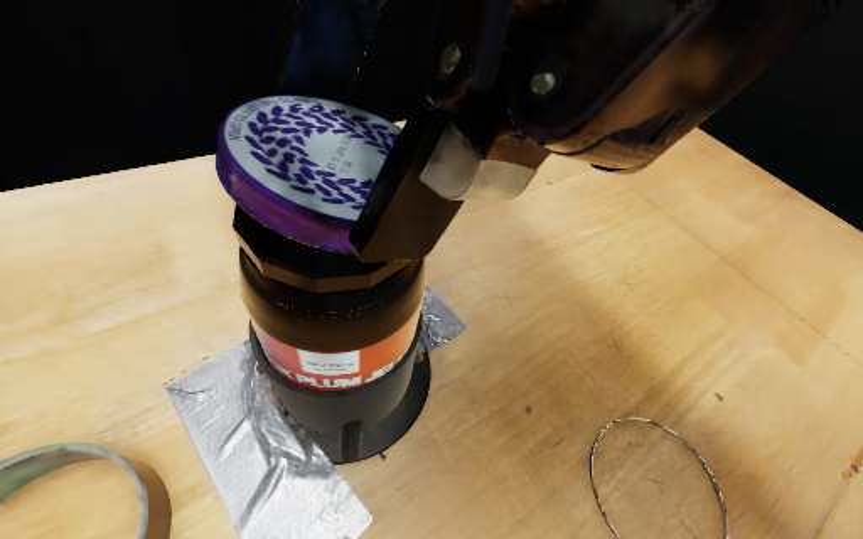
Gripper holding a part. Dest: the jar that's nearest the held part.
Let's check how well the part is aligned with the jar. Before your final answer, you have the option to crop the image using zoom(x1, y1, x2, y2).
zoom(140, 0, 570, 430)
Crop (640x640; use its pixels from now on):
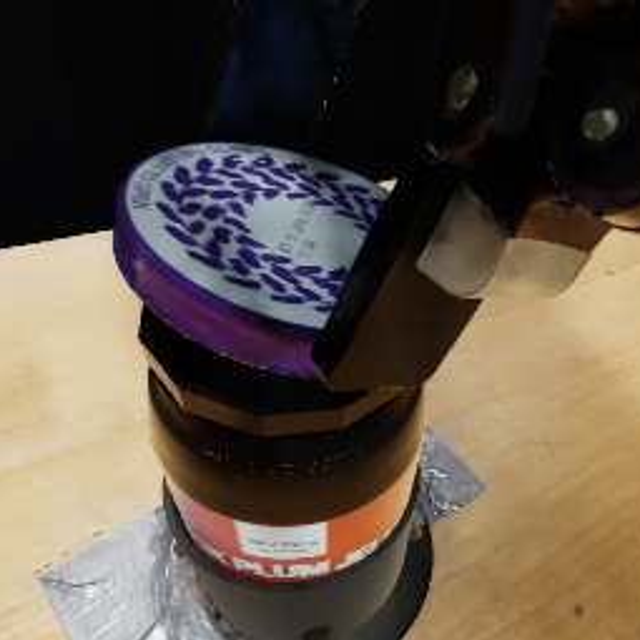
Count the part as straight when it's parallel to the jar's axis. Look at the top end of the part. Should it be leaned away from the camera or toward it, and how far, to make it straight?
Toward the camera, 5 degrees
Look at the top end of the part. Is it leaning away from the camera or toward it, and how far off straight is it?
Away from the camera, 5 degrees
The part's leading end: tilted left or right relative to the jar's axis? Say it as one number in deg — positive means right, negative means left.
-13
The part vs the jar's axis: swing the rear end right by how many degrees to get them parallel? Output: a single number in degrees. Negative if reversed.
-13
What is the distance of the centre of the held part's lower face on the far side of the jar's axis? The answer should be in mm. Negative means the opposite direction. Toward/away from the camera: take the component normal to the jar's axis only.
1.0
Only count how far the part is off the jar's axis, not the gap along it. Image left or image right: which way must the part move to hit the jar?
Image left
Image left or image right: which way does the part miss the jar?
Image right
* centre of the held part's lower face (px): (301, 265)
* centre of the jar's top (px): (289, 304)
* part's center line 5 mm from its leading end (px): (306, 244)
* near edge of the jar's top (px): (294, 416)
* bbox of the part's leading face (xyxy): [112, 179, 450, 381]
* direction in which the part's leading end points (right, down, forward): [-0.35, 0.67, 0.65]
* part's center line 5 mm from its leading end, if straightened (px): (300, 244)
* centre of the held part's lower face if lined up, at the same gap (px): (287, 268)
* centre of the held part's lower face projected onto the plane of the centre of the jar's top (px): (302, 301)
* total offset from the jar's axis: 3.0 mm
